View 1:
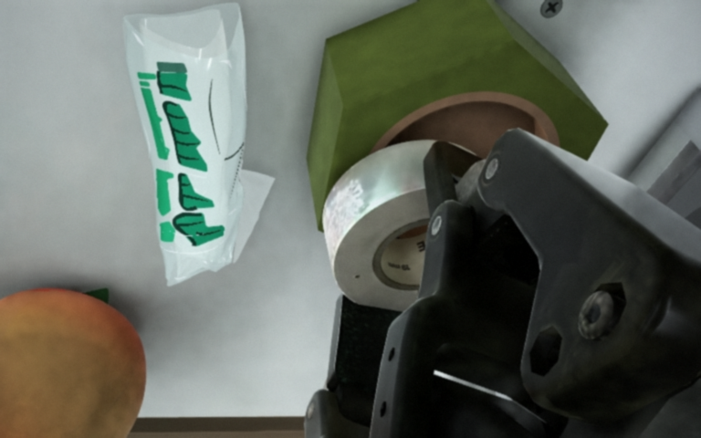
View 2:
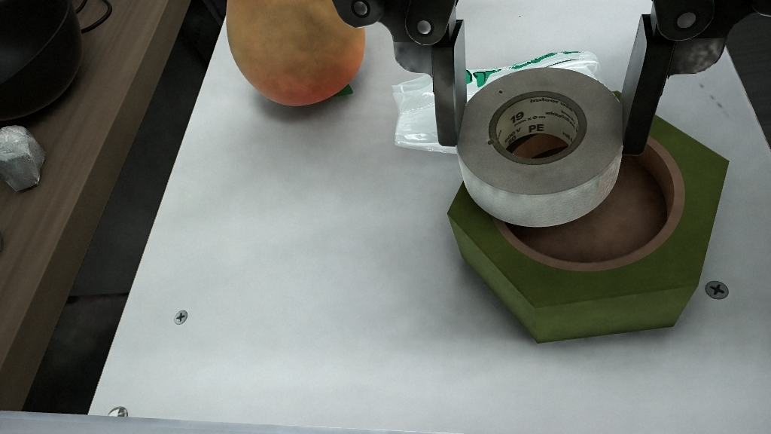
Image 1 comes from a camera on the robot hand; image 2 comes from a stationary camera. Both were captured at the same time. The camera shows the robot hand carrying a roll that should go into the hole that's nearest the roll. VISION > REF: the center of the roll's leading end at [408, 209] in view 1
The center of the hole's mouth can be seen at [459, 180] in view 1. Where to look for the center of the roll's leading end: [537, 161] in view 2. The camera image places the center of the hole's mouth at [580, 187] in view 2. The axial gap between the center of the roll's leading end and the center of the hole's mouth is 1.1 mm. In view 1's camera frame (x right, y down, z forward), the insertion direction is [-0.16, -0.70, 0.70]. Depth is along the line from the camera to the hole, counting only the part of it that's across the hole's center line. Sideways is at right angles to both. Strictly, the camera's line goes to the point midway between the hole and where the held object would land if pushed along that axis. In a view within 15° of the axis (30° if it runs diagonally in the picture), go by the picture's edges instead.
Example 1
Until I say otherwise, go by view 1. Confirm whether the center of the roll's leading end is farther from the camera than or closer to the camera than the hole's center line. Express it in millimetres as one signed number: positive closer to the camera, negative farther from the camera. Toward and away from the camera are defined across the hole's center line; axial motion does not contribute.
-3
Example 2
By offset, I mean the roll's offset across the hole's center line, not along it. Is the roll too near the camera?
No
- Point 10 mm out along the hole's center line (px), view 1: [468, 202]
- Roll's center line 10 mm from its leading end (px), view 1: [416, 232]
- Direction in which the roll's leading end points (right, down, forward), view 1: [-0.17, -0.69, 0.70]
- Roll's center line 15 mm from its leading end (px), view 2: [536, 135]
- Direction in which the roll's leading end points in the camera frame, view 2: [0.27, 0.50, 0.83]
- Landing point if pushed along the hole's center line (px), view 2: [537, 163]
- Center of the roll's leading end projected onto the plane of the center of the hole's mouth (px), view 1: [407, 207]
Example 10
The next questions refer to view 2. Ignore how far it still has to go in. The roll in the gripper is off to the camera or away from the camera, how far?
Away from the camera, 11 mm.
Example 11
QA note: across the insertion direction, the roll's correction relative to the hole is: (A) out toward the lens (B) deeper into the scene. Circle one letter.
A
